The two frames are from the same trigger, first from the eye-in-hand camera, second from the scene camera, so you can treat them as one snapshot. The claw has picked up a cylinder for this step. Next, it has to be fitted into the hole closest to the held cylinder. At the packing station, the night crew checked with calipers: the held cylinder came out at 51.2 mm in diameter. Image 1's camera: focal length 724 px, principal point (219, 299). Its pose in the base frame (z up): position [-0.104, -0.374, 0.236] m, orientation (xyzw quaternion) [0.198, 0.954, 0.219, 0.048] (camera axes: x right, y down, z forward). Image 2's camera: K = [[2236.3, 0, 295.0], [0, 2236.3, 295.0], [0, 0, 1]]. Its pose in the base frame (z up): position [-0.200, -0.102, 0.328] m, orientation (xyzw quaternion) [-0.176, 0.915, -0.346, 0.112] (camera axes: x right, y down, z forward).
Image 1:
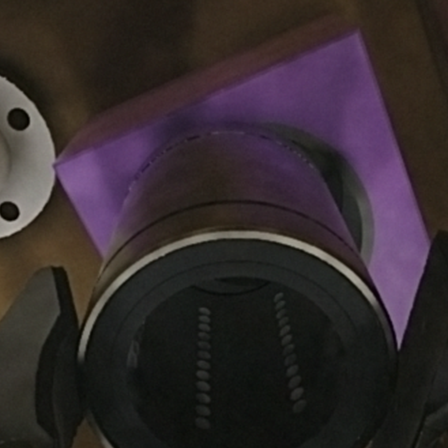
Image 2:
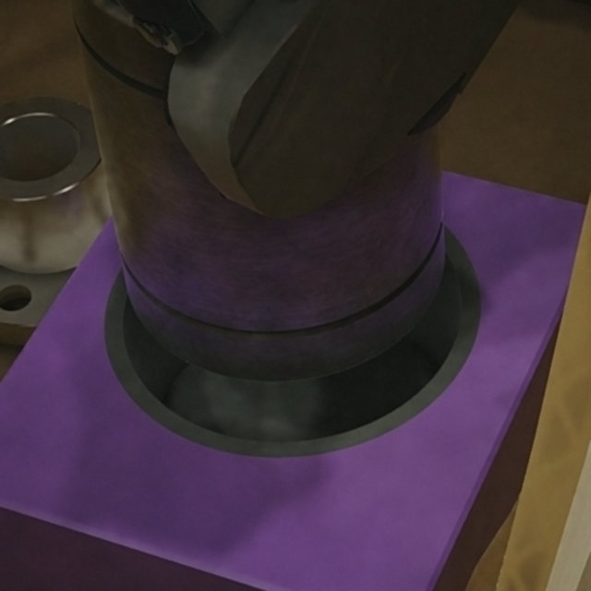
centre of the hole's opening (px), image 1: (254, 242)
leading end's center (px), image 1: (227, 226)
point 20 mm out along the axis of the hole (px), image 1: (258, 274)
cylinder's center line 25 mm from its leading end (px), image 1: (230, 266)
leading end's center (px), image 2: (284, 261)
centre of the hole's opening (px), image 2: (291, 308)
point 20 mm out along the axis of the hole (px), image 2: (280, 220)
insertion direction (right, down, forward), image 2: [0.08, 0.67, 0.74]
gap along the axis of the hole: 2.2 mm
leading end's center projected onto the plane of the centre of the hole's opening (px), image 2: (286, 270)
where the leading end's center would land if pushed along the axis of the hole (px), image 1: (227, 223)
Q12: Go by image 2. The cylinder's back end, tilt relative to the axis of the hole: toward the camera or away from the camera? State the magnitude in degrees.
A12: 1° toward
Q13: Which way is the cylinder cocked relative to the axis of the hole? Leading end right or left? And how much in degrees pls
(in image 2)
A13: 0°
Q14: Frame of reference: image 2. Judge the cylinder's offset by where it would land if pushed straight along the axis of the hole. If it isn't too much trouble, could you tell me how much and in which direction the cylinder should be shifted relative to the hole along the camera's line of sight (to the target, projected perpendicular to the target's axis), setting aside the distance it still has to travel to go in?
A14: 8.4 mm toward the camera
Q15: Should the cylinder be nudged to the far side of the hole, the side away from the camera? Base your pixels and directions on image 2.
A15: No
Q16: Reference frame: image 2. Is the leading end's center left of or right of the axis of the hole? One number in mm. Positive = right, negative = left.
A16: -0.1
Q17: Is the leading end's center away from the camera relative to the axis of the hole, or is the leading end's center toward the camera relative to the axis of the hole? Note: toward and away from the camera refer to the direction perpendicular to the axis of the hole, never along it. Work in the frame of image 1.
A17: toward
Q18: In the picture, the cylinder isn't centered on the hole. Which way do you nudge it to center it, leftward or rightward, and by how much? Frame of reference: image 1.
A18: Rightward, 6.4 mm
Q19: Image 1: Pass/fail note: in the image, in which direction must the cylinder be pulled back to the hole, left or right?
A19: Right
